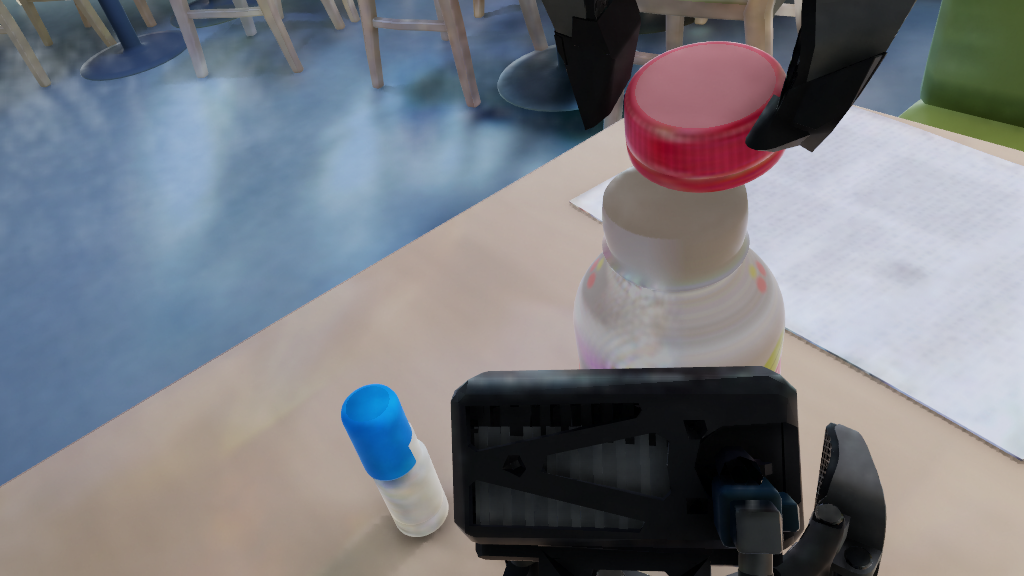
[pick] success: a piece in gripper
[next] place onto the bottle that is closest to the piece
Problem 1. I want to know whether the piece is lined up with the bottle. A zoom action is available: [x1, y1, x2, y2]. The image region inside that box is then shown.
[490, 0, 880, 390]
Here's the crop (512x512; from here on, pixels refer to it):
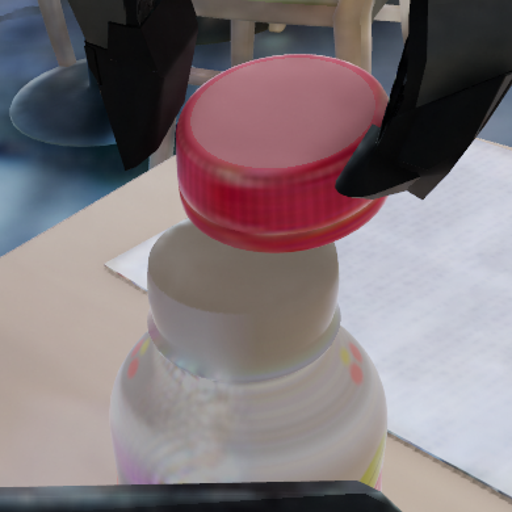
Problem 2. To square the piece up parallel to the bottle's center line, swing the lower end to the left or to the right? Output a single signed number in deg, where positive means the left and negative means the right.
+2
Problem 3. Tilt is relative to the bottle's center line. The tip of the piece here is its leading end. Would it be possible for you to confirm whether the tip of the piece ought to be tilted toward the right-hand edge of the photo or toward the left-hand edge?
It ought to be tilted toward the left-hand edge.
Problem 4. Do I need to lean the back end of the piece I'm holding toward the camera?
No.
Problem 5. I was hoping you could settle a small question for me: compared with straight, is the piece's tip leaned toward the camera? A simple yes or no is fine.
No
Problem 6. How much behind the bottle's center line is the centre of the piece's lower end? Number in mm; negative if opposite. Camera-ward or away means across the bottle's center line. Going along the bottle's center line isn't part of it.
+12.3
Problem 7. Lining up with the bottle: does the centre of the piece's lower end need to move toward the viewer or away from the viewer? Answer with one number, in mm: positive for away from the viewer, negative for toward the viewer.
-12.3
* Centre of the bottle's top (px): (240, 255)
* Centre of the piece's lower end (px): (283, 182)
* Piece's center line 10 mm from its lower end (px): (281, 142)
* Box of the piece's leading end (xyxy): [180, 119, 391, 254]
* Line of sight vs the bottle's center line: 55°
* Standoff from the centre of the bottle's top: 8.9 mm
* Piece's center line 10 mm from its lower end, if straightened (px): (283, 137)
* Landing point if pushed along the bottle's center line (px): (282, 220)
